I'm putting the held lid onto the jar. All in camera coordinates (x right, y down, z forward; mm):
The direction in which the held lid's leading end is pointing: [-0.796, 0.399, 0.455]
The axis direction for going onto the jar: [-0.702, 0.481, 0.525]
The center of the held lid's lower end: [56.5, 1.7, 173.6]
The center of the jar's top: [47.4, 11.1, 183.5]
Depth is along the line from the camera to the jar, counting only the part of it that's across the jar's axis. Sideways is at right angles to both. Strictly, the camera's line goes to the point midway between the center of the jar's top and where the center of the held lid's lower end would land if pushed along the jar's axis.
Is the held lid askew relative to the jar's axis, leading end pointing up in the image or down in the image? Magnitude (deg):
up, 6°

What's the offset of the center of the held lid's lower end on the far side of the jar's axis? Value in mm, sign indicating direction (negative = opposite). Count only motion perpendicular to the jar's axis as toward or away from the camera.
-2.2

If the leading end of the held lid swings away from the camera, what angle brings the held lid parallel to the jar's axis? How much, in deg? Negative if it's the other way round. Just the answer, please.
6

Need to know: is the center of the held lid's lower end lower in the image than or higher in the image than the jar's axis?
higher
